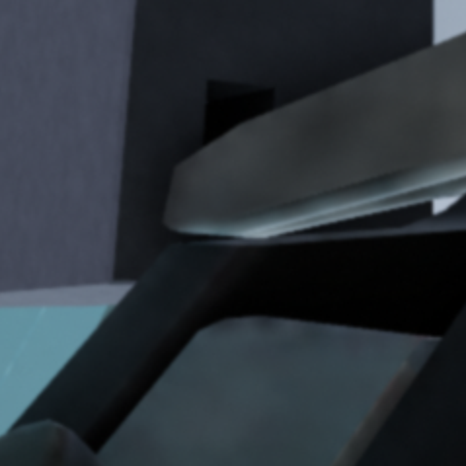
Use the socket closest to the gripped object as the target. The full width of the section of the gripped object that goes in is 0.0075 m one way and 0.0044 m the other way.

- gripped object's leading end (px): (184, 202)
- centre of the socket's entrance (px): (238, 147)
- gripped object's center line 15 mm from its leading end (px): (342, 153)
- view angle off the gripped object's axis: 36°
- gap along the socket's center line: 0.0017 m
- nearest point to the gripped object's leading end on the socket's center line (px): (252, 145)
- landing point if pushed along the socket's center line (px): (169, 204)
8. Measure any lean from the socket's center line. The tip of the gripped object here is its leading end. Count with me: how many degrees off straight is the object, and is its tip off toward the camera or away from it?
5 degrees, toward the camera.
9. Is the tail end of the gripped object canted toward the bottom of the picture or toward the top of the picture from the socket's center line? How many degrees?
up, 5°
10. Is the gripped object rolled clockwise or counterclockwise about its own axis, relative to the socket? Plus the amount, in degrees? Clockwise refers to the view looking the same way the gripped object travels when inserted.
clockwise, 14°
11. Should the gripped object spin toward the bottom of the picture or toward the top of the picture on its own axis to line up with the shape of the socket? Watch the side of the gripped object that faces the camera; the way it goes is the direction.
down
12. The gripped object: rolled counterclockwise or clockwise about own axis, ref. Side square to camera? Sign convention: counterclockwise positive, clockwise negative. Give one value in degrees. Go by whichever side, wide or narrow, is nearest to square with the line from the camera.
-30
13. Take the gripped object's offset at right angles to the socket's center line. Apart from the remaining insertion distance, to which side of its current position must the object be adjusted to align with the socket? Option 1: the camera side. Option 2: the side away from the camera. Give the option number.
2
